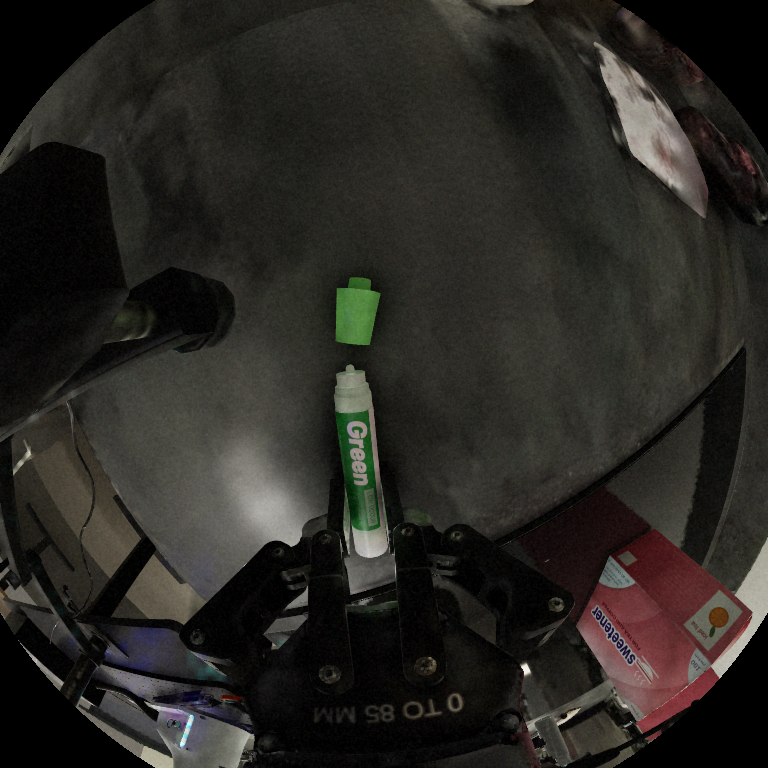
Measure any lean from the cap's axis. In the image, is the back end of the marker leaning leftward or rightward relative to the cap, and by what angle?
Rightward, 12°
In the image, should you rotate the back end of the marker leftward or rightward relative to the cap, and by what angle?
Leftward, 12°
